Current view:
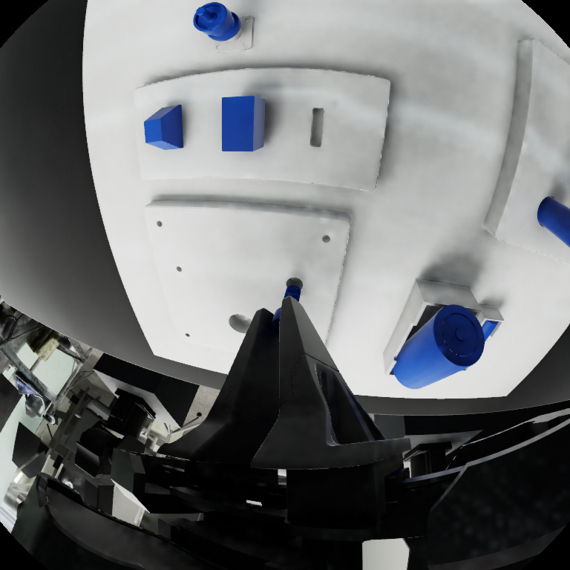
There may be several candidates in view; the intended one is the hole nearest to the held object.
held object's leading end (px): (293, 290)
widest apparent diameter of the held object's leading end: 15 px
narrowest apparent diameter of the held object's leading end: 12 px
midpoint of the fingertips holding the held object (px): (278, 308)
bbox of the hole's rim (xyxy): [286, 277, 302, 291]
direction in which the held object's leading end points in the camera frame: [0.17, -0.59, 0.79]
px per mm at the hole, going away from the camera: 1.5
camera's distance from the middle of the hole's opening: 13.6 cm
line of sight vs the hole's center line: 37°

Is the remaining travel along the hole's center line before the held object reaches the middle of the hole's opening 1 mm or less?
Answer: yes
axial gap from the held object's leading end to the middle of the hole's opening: 0.5 mm
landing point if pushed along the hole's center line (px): (293, 290)

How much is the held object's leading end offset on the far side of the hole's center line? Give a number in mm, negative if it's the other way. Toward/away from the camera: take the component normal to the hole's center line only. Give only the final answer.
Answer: 3.7

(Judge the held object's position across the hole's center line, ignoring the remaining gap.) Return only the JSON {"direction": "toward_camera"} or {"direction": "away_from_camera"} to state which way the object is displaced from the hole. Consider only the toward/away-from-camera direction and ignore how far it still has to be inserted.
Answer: {"direction": "away_from_camera"}

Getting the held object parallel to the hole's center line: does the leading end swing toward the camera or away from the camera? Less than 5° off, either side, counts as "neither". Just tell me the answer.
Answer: neither
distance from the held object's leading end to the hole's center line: 3.8 mm
